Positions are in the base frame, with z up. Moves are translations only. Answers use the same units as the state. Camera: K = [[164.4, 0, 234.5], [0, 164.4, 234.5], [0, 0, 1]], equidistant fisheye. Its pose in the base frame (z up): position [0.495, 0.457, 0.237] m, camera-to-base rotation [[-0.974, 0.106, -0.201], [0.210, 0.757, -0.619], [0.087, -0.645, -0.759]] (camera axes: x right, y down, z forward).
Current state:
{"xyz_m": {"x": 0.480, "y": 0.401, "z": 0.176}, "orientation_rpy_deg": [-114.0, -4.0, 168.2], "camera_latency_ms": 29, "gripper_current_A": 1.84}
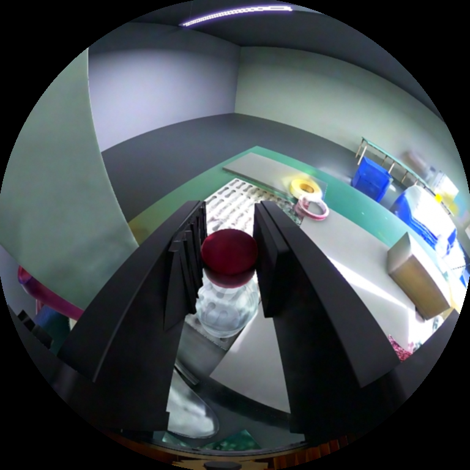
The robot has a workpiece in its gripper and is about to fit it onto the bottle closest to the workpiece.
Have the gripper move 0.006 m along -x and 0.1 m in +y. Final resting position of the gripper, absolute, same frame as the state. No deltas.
{"x": 0.474, "y": 0.501, "z": 0.176}

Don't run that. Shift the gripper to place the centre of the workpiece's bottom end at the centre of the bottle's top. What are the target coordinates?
{"x": 0.479, "y": 0.396, "z": 0.150}
